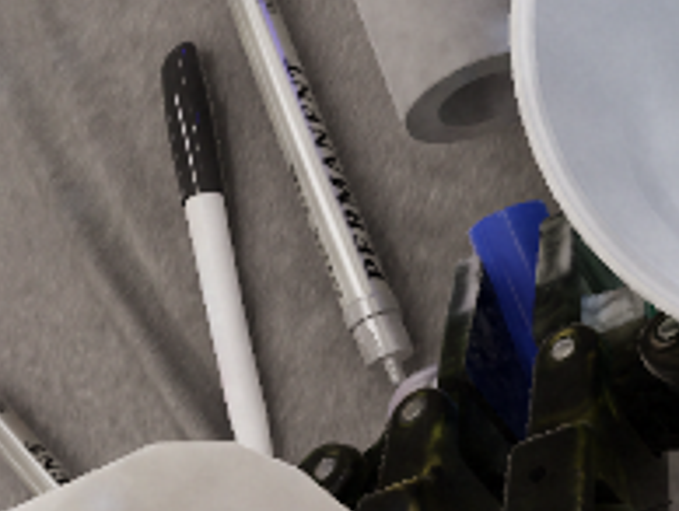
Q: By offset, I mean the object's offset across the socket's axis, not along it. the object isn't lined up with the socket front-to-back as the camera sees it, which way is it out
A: forward, toward the camera
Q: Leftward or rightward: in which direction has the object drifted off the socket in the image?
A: Leftward
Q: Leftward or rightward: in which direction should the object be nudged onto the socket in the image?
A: Rightward
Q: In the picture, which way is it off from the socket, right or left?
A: left
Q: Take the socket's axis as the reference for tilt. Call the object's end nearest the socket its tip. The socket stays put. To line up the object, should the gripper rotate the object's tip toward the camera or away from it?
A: Rotate the tip 6° away from the camera.
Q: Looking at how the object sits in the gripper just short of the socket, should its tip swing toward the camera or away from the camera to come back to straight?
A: Its tip should swing 6° away from the camera.
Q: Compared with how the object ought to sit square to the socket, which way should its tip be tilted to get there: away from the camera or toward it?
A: Away from the camera
